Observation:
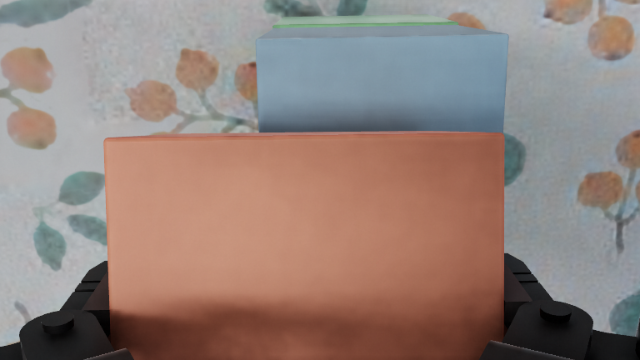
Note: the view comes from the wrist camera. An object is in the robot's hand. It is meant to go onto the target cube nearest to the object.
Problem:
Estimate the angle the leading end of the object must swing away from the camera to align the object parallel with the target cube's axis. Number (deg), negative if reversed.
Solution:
-11
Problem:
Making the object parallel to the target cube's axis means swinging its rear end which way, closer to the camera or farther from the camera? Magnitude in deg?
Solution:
farther, 11 degrees
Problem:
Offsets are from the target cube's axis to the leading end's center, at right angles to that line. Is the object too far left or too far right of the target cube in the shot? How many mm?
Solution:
Left, 23.7 mm
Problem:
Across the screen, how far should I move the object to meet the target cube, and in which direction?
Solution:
23.7 mm to the right
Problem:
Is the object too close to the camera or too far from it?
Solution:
Too far
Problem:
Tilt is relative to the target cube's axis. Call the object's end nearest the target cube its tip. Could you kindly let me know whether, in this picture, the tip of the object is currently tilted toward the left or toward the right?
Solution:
The tip is tilted toward the left.
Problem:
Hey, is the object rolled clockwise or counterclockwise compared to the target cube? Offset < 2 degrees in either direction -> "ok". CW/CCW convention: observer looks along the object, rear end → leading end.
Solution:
ok
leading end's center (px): (307, 257)
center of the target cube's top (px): (380, 161)
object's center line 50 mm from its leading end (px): (309, 302)
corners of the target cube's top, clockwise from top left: (252, 36), (511, 32), (496, 274), (262, 277)
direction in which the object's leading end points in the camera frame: [-0.03, -0.07, 1.00]
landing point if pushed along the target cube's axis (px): (308, 243)
